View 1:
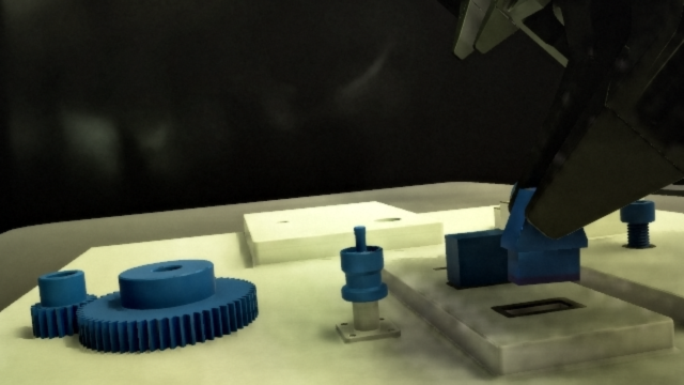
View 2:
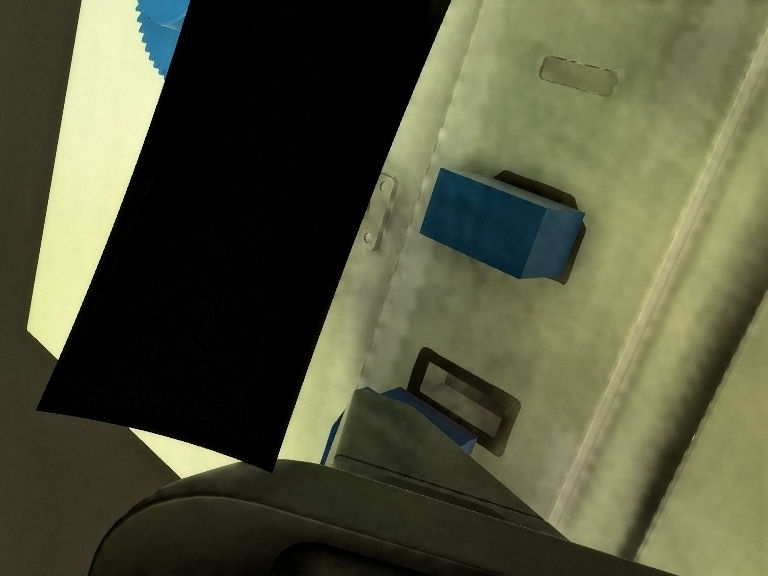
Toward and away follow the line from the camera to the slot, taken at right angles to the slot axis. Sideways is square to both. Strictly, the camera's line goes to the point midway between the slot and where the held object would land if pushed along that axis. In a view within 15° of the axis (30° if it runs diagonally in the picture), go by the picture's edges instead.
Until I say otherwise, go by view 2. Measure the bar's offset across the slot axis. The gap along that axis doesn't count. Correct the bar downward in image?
No

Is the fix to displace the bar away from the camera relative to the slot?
No

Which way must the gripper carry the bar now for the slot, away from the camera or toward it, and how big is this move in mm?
Toward the camera, 2.3 mm.

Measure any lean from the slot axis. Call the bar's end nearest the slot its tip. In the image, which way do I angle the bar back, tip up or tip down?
Tip down

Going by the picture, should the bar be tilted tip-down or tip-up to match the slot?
tip-down

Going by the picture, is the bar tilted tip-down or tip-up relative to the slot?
tip-up
